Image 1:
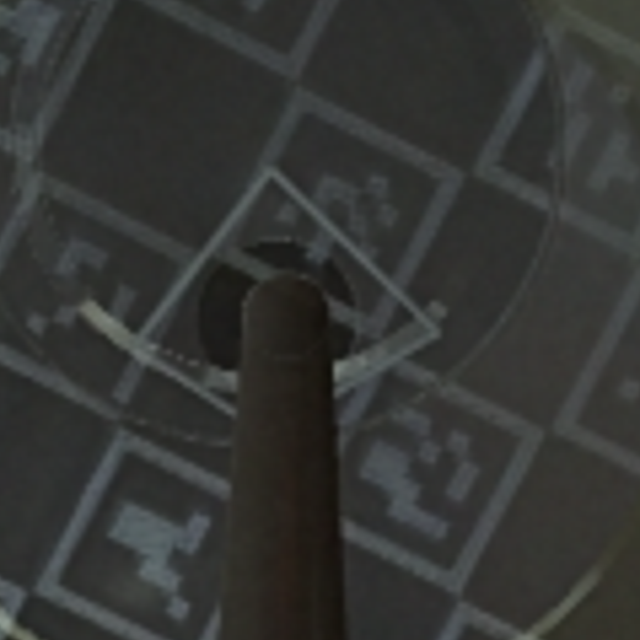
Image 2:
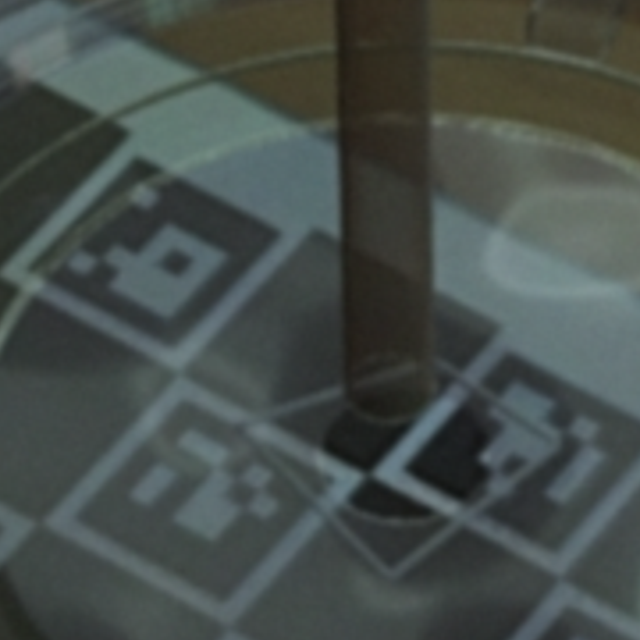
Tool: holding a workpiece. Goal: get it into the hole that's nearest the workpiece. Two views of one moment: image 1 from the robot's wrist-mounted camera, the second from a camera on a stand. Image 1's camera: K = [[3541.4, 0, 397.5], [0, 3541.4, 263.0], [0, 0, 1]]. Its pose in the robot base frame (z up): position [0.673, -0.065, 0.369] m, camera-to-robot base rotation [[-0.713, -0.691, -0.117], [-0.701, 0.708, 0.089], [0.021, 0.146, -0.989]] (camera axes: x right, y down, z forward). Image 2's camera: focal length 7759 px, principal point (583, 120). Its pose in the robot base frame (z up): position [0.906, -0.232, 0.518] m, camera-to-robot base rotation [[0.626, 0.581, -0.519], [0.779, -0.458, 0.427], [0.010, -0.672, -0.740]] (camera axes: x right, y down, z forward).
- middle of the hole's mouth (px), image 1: (292, 305)
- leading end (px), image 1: (287, 316)
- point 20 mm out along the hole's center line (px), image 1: (289, 354)
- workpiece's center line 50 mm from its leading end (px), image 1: (284, 486)
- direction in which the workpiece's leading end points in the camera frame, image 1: [-0.03, -0.17, 0.99]
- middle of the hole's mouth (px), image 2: (387, 459)
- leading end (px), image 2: (389, 390)
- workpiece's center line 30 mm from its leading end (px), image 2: (383, 68)
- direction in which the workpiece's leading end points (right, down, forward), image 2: [-0.01, 0.69, 0.73]
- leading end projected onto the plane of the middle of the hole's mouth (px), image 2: (390, 465)
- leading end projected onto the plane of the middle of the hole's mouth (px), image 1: (288, 298)
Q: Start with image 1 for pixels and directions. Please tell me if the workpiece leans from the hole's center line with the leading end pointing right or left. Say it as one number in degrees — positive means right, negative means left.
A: -0.4
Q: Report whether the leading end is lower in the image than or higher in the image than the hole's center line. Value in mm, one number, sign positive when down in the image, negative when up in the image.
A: -0.4
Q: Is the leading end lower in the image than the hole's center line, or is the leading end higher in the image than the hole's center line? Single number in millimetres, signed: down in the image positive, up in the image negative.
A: -0.4
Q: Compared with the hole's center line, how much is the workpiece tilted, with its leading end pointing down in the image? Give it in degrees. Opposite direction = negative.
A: -1.2
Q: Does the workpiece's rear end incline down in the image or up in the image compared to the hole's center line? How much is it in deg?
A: down, 1.2 degrees
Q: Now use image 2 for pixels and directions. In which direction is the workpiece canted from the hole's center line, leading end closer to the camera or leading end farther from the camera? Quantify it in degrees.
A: closer, 1.2 degrees
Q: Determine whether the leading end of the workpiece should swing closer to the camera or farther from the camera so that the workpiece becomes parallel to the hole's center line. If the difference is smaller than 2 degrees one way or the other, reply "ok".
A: ok
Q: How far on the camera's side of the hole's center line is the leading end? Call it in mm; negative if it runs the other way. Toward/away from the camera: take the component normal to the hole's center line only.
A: 0.5
